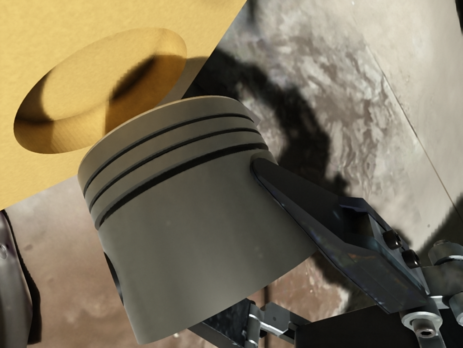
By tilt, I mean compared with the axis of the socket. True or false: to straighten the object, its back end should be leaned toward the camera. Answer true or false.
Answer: false
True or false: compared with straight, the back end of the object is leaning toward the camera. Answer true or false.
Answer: true
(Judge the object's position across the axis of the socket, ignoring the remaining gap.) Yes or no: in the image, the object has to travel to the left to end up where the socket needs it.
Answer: Yes
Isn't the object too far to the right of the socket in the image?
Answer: Yes
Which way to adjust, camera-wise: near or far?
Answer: Near.
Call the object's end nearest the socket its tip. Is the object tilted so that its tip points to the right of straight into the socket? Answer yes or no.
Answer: yes
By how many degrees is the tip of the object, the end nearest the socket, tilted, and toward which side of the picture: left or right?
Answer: 11° to the right
